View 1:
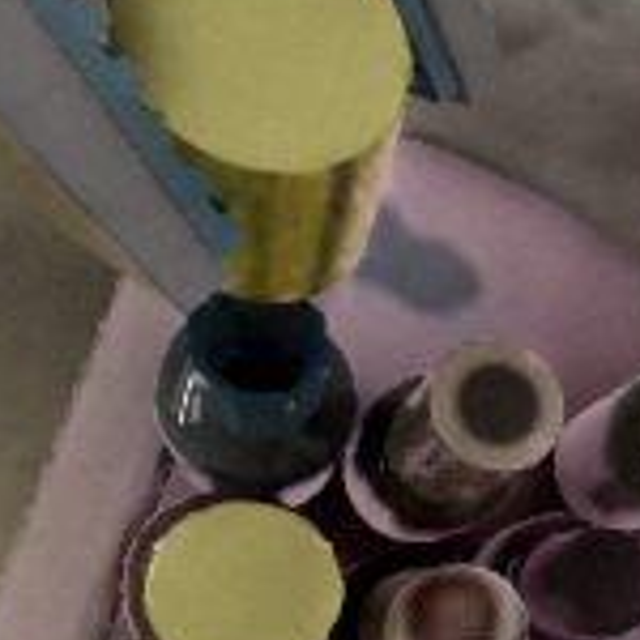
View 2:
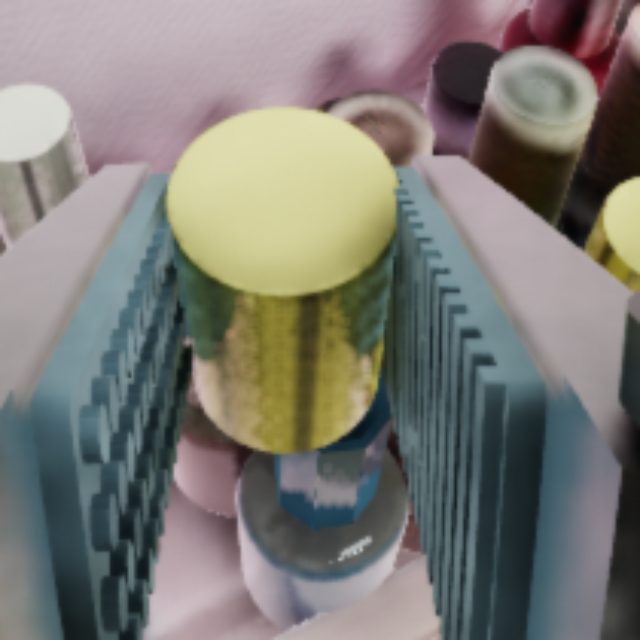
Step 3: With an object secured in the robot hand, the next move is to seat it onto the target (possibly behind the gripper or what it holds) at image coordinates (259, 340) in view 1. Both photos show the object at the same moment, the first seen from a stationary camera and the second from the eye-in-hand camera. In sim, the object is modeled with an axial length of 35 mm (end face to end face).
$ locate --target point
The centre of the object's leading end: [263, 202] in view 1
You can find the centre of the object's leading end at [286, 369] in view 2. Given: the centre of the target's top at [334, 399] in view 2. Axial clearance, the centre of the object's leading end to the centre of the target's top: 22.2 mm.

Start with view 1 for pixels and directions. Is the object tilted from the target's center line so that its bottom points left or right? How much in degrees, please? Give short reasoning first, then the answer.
Bottom at [263, 202]
30 mm back along its center line: [266, 68]
If it were straight, that would be at [265, 74]
The difference has a component of 0.8 px right
At about 14.3 px/mm, that's 0.8 / 14.3 = 0.1 mm
Its top leans asin(0.1 / 30) = 0° that way
Final answer: 0°
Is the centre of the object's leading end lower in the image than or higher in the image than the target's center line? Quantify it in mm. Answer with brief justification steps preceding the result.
Bottom at [263, 202], target at [259, 340]
Gap along the axis ≈ 22.2 mm
Pushed straight on, it lands at [263, 263]
Its miss has a component of 77.2 px up in the image
Scale that way ≈ 8.2 px/mm
Offset = 77.2 / 8.2 = 9.4 mm
Final answer: 9.4 mm higher
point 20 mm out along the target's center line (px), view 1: [259, 298]
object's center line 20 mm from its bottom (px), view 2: [284, 281]
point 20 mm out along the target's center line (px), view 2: [342, 328]
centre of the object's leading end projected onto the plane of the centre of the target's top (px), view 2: [284, 444]
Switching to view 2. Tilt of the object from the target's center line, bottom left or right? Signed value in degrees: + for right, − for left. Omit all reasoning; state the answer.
1
